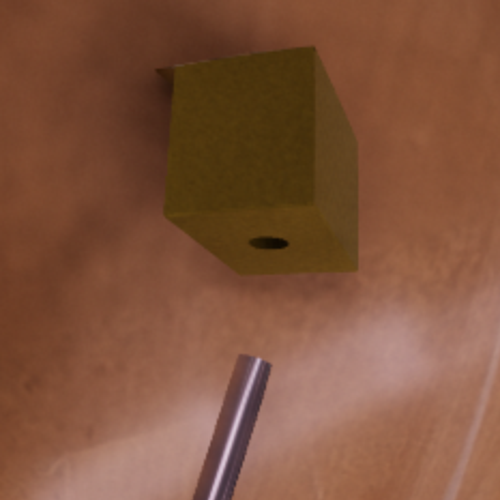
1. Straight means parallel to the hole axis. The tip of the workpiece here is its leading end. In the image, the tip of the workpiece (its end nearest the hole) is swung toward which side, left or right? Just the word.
right
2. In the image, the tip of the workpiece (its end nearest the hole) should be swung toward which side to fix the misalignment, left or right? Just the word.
left
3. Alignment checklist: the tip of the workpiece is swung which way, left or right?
right
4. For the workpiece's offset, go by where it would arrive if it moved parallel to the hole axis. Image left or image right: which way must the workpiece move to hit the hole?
Image right
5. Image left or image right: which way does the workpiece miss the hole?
Image left
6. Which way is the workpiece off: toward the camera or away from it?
Away from the camera, 5 mm.
